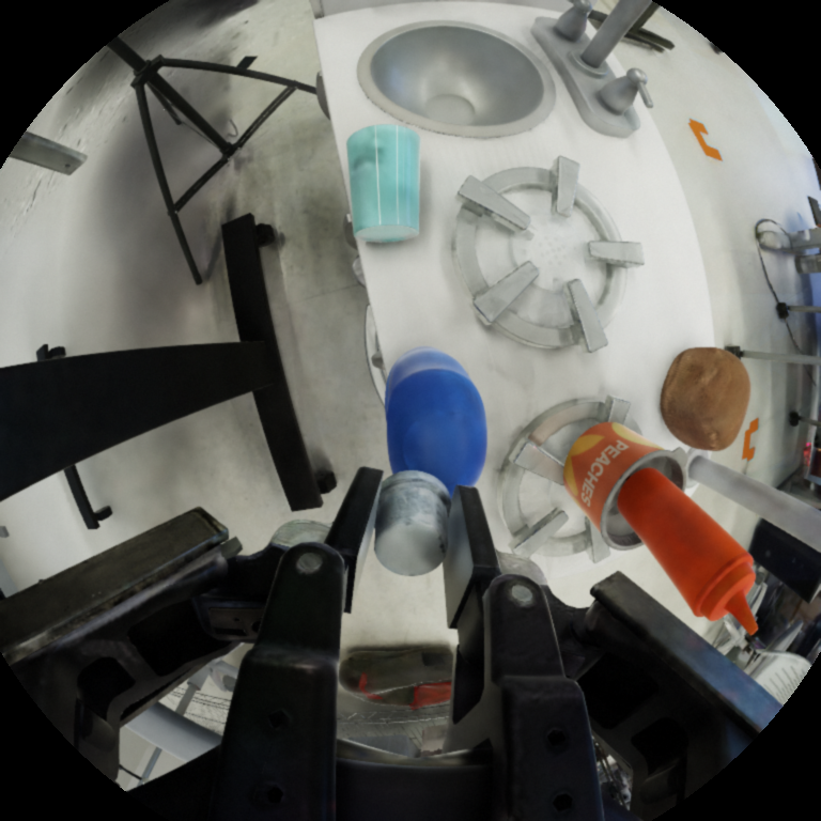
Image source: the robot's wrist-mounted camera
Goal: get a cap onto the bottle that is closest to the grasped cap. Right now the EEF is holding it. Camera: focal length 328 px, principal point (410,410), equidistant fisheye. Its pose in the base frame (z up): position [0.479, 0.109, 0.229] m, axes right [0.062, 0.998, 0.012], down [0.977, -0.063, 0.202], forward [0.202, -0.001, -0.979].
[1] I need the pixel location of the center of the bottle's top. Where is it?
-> (442,465)
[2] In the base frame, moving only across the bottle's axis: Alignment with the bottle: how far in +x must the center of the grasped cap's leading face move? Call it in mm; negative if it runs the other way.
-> -9.2
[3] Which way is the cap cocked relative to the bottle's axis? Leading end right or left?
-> Right
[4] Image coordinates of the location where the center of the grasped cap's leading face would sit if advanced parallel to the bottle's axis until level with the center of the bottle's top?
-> (411,492)
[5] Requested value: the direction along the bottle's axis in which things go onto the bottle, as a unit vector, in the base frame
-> [0.00, 0.00, -1.00]
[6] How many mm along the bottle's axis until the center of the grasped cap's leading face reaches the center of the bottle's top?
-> 9.9 mm
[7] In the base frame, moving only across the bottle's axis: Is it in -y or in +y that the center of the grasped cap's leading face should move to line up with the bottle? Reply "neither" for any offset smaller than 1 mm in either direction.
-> +y
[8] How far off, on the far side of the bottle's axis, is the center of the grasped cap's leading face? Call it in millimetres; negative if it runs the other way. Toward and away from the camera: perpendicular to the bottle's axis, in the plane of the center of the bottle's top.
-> 8.3
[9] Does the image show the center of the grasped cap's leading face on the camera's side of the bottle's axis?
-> No
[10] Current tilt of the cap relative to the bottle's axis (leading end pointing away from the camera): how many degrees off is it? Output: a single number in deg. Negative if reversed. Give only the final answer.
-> -2
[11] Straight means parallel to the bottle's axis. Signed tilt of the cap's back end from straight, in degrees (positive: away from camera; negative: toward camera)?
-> +2°
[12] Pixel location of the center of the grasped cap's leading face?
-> (411,505)
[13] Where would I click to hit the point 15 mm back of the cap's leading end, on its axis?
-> (411,531)
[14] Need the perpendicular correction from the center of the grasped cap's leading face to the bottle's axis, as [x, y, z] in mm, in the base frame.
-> [-9.2, 11.2, 0.0]
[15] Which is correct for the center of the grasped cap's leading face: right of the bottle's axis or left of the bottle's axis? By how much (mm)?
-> 11.9 mm left
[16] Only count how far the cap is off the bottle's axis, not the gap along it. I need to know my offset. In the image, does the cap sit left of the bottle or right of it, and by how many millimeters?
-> Left of it, 11.9 mm
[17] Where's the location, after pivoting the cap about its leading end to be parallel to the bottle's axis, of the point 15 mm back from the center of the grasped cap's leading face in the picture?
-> (412,529)
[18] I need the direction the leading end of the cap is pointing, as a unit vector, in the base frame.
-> [-0.03, 0.03, -1.00]
